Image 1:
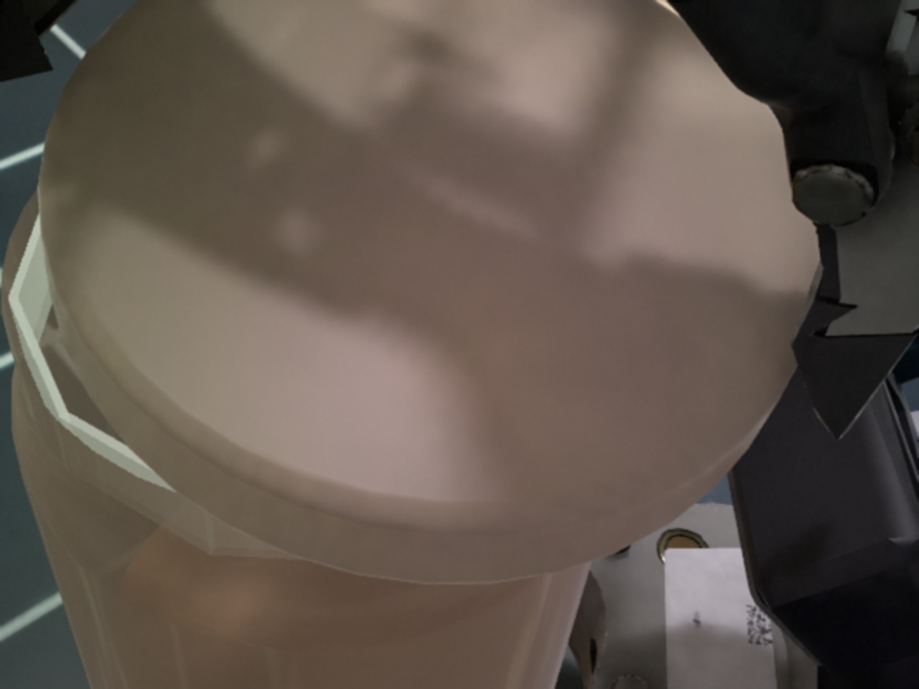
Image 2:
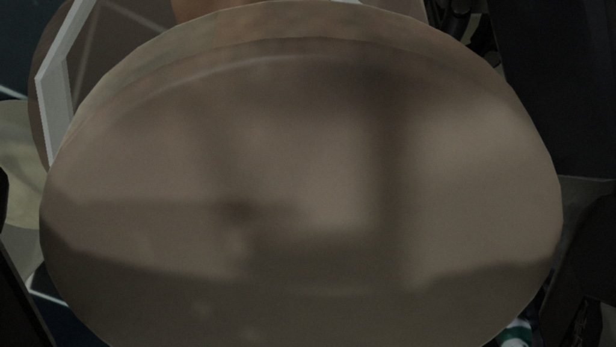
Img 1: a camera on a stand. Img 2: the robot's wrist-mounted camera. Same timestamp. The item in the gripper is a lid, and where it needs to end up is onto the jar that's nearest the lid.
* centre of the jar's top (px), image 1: (330, 261)
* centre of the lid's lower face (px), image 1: (430, 249)
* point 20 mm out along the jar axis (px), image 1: (330, 166)
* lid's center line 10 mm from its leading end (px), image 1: (439, 204)
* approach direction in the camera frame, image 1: [-0.08, 0.66, 0.74]
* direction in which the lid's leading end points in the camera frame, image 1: [-0.15, 0.55, 0.82]
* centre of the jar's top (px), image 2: (232, 155)
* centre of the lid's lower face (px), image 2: (302, 216)
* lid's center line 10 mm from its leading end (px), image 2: (303, 248)
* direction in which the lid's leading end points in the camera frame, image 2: [-0.03, -0.65, 0.76]
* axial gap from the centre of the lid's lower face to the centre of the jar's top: 15.9 mm
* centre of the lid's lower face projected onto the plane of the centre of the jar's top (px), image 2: (308, 176)
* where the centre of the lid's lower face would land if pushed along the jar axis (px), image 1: (424, 322)

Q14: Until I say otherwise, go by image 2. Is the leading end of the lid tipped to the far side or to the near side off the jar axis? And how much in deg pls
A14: 4 degrees to the near side

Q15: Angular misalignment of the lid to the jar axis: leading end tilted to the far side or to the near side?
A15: near side

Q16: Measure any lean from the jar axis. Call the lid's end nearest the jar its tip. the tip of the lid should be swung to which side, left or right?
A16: right

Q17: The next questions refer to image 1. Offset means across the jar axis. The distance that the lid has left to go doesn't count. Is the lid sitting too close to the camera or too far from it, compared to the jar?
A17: Too close

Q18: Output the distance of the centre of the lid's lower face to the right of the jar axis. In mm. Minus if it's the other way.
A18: 15.4

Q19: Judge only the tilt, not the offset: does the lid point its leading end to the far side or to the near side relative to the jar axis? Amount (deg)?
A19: 8 degrees to the far side

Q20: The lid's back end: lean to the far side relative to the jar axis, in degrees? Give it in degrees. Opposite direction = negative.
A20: -8

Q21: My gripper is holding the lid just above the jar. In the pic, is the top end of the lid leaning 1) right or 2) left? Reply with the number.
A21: 1

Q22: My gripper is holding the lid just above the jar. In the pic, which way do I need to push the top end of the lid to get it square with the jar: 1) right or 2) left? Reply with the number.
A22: 2
